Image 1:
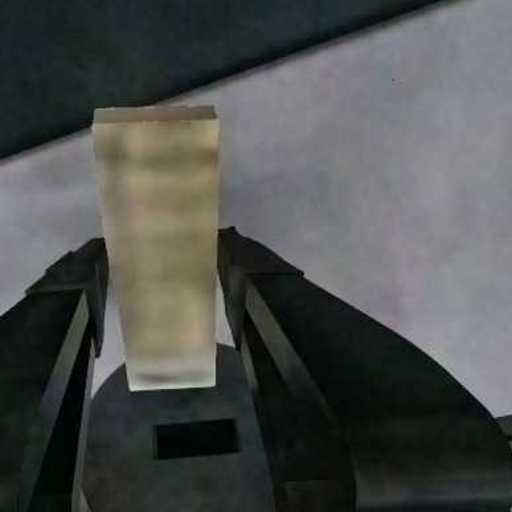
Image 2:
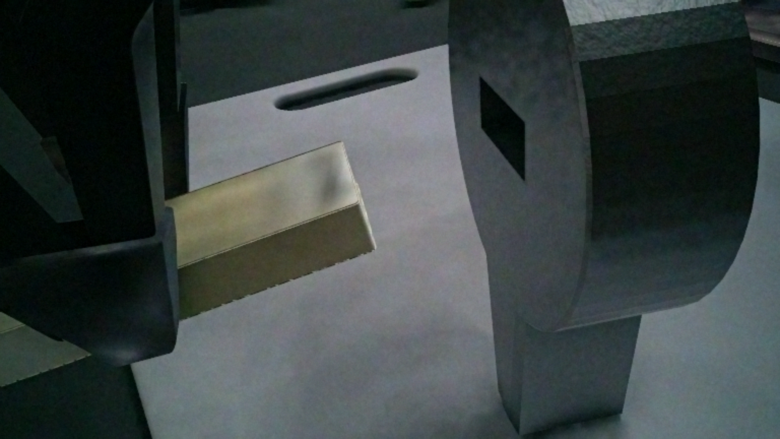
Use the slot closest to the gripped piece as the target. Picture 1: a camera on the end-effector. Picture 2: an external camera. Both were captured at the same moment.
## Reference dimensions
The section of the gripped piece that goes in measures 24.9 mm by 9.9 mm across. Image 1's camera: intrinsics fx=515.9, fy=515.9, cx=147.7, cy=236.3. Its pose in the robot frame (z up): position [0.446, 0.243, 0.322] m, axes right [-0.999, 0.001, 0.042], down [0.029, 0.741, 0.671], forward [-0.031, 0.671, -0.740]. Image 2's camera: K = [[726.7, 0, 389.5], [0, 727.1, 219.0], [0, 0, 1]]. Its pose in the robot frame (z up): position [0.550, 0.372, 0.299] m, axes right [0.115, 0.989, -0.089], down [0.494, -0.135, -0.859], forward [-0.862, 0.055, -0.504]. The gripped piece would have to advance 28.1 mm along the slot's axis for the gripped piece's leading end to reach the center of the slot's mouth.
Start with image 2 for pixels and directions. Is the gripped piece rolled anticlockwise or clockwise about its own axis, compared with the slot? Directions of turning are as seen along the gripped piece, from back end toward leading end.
Clockwise
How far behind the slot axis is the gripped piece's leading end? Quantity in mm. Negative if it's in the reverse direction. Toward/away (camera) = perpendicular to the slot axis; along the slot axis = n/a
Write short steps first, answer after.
Image 2: leading end at x=359, y=191, slot at x=500, y=125
Image 1: leading end at x=171, y=376, slot at x=196, y=438
Let g be the gap along the axis, d the offset away from image 2's camera, and s the offset downward in image 2
s ≈ 7.6 mm
In image 2 it looks 26.0 mm out along the axis: 0.96 g + 0.28 d - 0.01 s = 26.0
In image 1 it looks -6.8 mm across the axis (right is positive): 0.85 d - 0.52 s = -6.8
Solving: g = 28.1 mm, d = -3.4 mm
Answer: -3.4
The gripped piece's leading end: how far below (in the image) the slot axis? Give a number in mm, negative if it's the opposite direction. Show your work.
Leading end at x=359, y=191, slot at x=500, y=125
Gap along the axis ≈ 28.1 mm
Pushed straight in, it lands at x=512, y=165
Its miss has a component of 41.6 px toward the bottom of the picture
Scale that way ≈ 5.49 px/mm
Offset = 41.6 / 5.49 = 7.6 mm
Answer: 7.6
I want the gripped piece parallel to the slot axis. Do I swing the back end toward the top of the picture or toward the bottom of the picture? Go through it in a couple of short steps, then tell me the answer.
Leading end at x=359, y=191
30 mm back along its center line: x=198, y=247
If it were straight, that would be at x=187, y=220
The difference has a component of 29.4 px toward the bottom of the picture
At about 5.74 px/mm, that's 29.4 / 5.74 = 5.1 mm
Its back end leans asin(5.1 / 30) = 10° that way, so its leading end points toward the top of the picture
Answer: Up
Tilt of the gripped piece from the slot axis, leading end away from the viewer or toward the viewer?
Toward
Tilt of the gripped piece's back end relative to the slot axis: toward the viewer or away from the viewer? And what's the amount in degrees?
6° away
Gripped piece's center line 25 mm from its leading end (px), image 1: x=167, y=309
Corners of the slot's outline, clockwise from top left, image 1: x=154, y=425, x=233, y=418, x=239, y=451, x=156, y=459
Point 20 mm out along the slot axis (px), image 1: x=195, y=406
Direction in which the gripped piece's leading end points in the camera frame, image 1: [0.07, 0.86, 0.51]
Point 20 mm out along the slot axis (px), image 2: x=394, y=142
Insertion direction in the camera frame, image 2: [0.98, -0.17, 0.12]
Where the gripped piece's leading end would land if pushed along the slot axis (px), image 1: x=175, y=424
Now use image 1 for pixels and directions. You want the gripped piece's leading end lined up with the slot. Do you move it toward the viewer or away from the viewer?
Toward
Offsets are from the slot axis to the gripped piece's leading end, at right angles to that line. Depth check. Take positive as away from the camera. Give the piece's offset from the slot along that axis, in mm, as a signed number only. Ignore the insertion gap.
+5.0
